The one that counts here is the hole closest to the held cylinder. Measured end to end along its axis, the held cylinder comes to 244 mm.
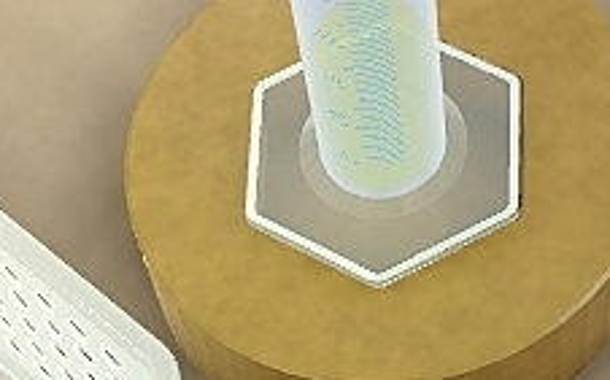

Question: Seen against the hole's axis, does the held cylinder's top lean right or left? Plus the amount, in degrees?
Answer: Left, 0.4°
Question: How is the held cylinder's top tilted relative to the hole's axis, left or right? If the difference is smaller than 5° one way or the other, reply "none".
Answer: none
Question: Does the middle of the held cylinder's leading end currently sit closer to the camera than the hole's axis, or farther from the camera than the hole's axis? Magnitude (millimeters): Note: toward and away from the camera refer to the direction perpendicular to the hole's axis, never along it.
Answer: Closer, 5.4 mm
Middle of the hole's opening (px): [385, 146]
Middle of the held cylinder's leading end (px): [384, 154]
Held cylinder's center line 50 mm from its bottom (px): [367, 35]
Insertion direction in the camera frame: [0.13, 0.37, 0.92]
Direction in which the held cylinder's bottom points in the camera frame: [0.14, 0.36, 0.92]
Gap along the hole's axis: 4.7 mm
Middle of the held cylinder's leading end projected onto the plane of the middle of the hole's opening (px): [385, 164]
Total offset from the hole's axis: 5.5 mm
